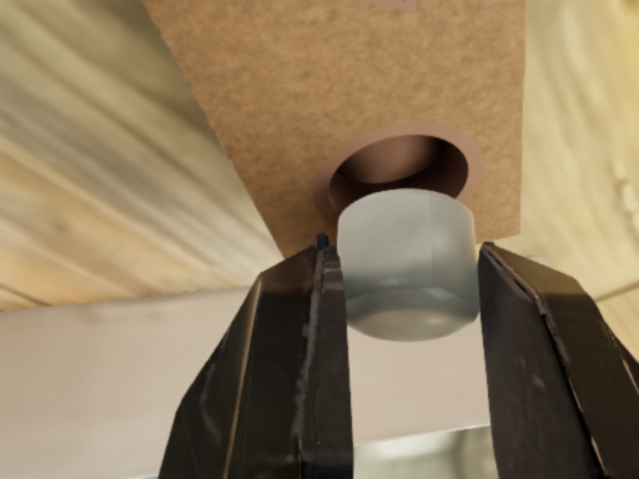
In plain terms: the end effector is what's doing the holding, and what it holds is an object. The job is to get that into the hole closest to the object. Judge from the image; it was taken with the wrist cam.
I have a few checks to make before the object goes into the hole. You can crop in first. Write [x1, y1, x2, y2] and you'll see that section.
[230, 60, 550, 380]
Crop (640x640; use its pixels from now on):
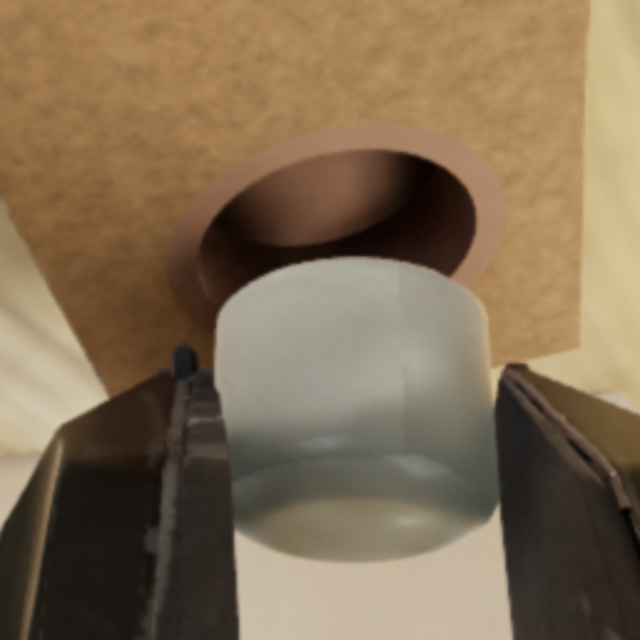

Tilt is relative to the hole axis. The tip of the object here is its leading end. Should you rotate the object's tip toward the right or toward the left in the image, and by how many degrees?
Toward the left, 11°

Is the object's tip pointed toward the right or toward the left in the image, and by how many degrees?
Toward the right, 11°

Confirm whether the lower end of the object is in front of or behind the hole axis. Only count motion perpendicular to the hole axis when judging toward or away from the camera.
Behind

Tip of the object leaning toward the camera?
Yes
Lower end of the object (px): (350, 324)
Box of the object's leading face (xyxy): [217, 253, 487, 383]
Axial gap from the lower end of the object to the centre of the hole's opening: 6 mm
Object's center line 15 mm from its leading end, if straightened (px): (388, 483)
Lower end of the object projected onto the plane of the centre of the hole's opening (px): (335, 263)
